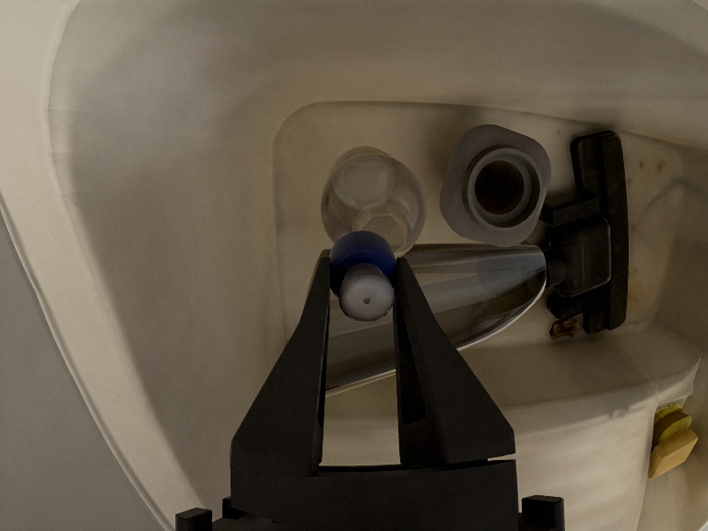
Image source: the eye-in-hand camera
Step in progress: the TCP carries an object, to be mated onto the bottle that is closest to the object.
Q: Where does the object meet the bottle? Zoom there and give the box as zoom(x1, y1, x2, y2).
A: zoom(280, 210, 430, 360)
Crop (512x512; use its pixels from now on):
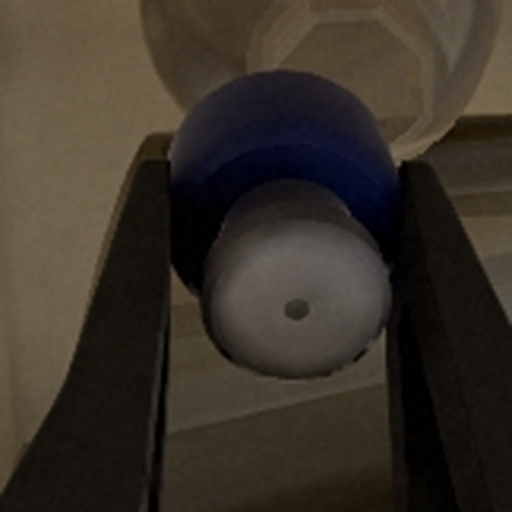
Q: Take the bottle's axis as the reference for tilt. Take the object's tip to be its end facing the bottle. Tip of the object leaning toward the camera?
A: Yes
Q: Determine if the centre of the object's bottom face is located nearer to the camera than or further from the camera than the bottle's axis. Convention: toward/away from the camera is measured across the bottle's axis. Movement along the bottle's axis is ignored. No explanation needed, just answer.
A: Further
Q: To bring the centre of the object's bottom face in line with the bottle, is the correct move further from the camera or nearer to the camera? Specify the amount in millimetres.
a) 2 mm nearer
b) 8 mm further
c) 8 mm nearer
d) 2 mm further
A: c
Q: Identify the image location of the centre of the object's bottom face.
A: [279, 175]
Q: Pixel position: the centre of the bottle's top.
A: [350, 91]
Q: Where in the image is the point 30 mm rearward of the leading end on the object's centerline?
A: [296, 309]
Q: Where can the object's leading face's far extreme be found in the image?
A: [298, 270]
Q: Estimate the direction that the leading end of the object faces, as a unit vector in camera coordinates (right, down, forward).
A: [-0.04, -0.44, 0.90]
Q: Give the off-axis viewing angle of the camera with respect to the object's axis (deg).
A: 26°
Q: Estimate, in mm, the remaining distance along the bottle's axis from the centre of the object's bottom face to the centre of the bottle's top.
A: 3 mm
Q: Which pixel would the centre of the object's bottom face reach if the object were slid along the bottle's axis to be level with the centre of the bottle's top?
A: [278, 165]
